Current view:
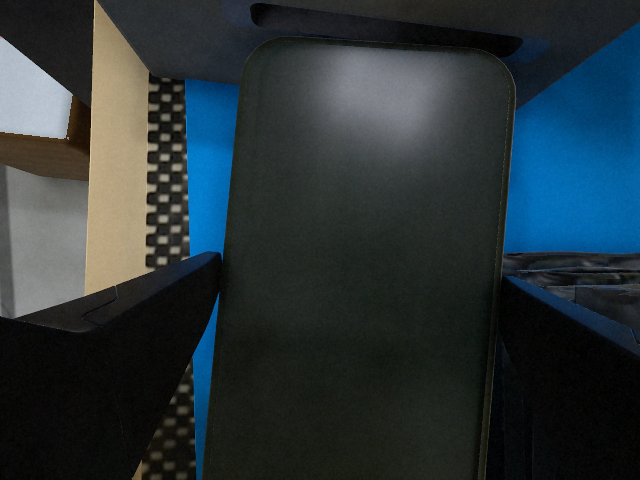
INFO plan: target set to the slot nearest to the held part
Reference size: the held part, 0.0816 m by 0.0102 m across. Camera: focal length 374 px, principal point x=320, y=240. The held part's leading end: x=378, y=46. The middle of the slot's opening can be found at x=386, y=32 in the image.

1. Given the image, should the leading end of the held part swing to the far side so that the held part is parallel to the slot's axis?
Yes
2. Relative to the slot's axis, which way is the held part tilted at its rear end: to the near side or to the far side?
Far side
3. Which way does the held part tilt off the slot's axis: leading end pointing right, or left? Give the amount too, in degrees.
0°
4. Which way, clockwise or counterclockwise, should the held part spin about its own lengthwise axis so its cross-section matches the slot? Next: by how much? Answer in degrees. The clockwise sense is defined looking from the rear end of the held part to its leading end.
Clockwise, 6°
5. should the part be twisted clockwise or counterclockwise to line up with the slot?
clockwise
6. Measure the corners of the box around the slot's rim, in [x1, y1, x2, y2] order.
[251, 3, 521, 57]
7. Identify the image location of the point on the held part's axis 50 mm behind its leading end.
x=364, y=210
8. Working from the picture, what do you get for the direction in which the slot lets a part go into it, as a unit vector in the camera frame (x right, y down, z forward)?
[0.09, -0.99, 0.08]
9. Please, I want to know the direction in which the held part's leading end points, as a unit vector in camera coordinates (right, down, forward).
[0.09, -1.00, 0.02]
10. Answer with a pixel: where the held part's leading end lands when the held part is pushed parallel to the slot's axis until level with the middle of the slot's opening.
x=380, y=32
